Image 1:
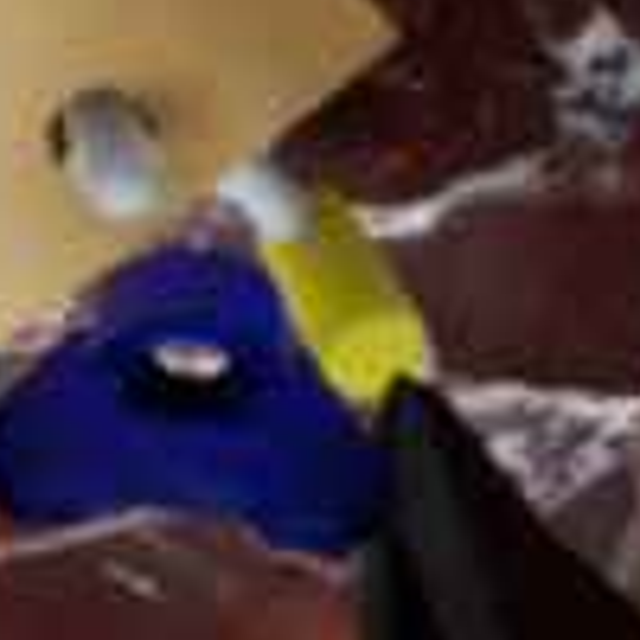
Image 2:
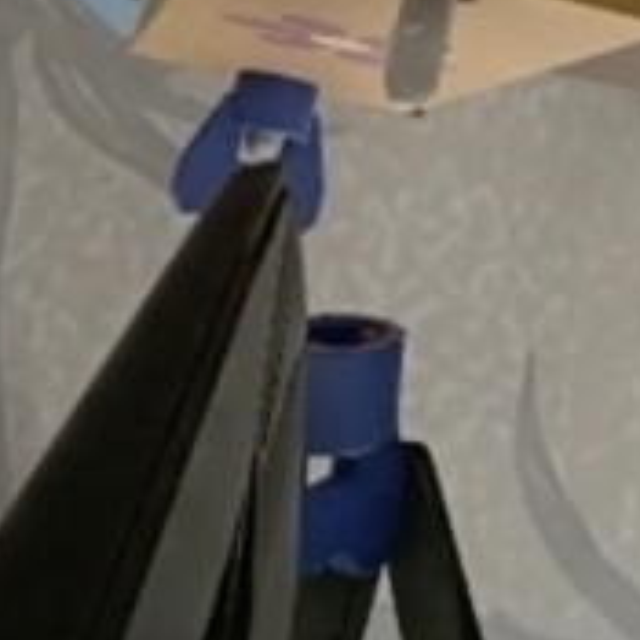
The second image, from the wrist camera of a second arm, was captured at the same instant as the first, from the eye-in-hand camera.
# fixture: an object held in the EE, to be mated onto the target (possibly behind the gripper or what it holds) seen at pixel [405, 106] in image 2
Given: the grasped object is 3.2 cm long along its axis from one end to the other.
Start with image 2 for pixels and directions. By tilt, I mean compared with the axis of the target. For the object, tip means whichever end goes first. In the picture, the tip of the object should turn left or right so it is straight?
right
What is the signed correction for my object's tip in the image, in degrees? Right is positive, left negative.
9°
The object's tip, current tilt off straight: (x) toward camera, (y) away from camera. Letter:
x
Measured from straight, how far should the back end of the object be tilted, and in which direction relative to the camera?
13°, toward the camera
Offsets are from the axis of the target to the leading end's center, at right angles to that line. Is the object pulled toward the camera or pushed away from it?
pushed
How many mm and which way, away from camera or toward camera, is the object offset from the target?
3.1 mm away from the camera.
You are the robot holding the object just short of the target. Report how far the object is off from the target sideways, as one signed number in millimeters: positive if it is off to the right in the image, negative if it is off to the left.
-2.9 mm
